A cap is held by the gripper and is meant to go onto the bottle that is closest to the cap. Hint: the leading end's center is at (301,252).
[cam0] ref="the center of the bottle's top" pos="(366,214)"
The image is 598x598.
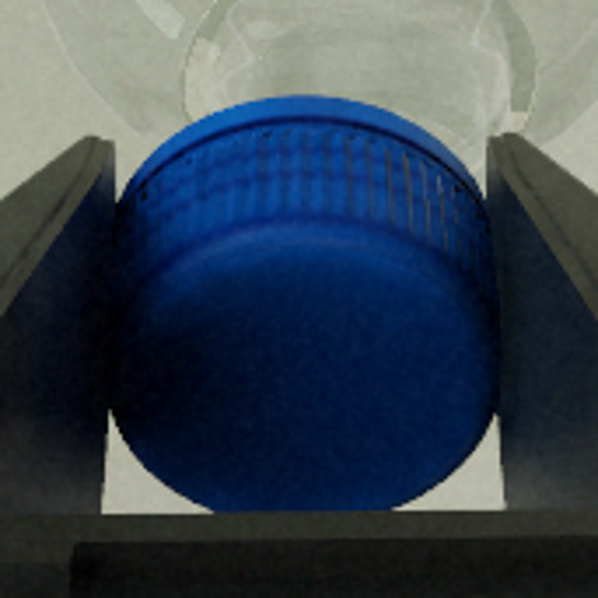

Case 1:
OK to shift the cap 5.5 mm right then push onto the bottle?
Not yet. Tilt the cap's tail end 4° away from the camera, pivoting on its leading end. Then make that move, and guide it straight on.
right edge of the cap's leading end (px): (494,244)
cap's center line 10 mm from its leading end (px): (303,333)
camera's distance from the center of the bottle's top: 17.7 cm
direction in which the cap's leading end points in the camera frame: [-0.03, -0.51, 0.86]
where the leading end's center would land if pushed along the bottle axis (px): (300,217)
